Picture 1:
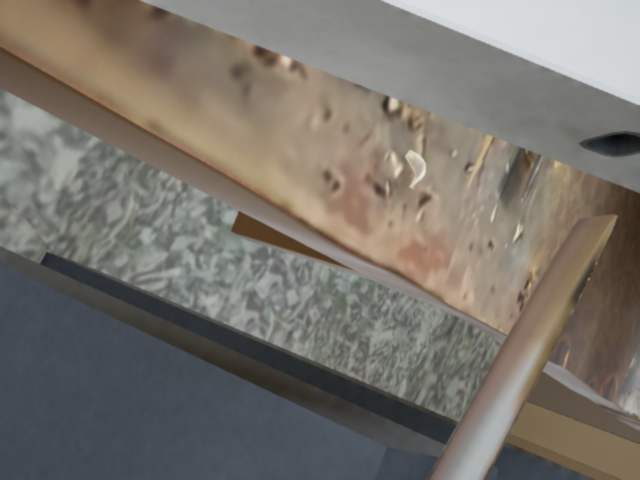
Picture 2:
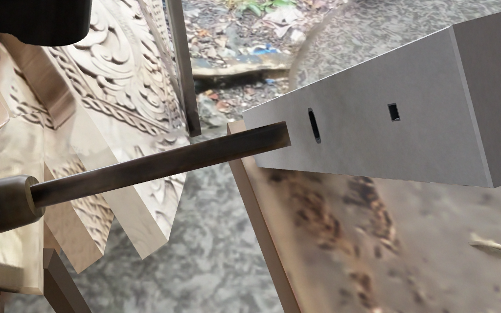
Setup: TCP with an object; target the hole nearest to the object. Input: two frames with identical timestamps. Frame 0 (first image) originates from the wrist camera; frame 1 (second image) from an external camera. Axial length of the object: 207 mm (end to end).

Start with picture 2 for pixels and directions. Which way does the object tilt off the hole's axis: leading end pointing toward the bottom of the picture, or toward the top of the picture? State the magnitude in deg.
Down, 2°
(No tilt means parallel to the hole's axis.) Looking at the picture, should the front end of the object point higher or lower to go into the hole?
higher
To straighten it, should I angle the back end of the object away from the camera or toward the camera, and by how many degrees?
Toward the camera, 12 degrees
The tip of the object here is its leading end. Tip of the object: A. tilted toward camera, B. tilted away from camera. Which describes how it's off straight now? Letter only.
A
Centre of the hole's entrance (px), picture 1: (619, 144)
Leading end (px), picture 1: (597, 217)
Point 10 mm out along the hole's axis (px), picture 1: (595, 219)
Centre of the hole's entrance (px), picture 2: (314, 125)
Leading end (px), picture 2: (288, 133)
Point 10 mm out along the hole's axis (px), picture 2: (287, 133)
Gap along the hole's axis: 9.8 mm
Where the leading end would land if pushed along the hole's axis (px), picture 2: (314, 125)
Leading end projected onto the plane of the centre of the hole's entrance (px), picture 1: (620, 144)
